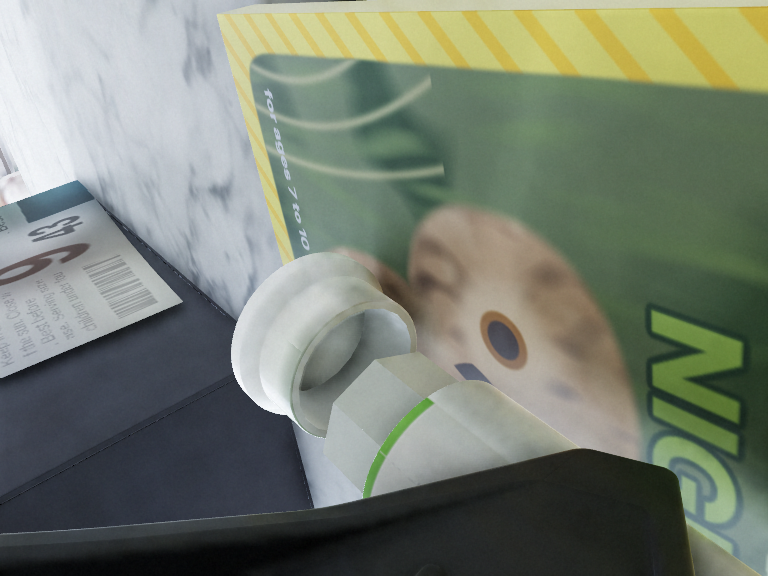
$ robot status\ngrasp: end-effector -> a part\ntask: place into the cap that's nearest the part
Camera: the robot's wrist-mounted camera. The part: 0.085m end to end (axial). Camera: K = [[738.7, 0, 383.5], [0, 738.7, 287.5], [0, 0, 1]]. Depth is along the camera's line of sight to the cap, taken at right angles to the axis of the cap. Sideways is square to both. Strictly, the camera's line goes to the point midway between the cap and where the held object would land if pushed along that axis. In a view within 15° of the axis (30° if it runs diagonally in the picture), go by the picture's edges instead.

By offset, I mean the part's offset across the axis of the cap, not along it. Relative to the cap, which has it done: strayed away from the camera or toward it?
toward
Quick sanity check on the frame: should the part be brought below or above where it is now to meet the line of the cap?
Above
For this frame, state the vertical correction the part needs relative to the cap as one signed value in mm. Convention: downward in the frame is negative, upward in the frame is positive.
+3.0 mm
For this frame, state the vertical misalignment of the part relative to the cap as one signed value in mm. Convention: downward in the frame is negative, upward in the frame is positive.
-3.0 mm
